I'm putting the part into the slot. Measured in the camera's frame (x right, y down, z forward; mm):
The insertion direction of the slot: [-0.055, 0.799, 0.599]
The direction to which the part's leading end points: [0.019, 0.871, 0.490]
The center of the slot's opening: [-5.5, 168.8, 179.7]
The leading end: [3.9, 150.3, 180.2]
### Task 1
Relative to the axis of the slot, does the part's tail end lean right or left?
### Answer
left
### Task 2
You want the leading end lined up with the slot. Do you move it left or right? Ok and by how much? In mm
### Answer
left, 8.6 mm
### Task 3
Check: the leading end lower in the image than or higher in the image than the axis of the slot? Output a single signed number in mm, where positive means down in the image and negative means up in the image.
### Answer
-11.5
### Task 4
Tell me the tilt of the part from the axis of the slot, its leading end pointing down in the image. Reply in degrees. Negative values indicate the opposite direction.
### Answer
7.5
